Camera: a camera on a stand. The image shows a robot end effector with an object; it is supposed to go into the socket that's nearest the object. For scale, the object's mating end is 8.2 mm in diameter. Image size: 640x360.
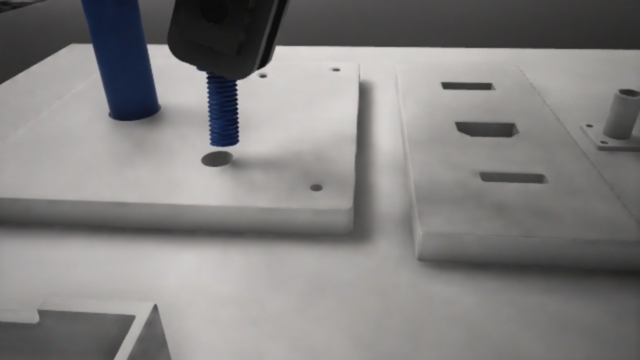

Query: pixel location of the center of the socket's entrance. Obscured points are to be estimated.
[217, 158]
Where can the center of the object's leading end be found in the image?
[224, 143]
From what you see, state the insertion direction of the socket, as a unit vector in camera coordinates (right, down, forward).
[0.01, 0.85, 0.53]
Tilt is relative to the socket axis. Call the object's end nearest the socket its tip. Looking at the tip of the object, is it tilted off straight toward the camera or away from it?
Toward
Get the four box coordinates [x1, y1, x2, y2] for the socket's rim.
[201, 150, 233, 166]
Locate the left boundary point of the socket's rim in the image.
[201, 160]
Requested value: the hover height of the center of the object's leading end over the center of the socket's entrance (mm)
5 mm
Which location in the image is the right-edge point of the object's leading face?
[239, 142]
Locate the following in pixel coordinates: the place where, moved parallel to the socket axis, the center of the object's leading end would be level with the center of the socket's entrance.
[226, 159]
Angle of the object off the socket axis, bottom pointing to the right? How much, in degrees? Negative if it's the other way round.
-5
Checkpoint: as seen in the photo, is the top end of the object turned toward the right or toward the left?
right
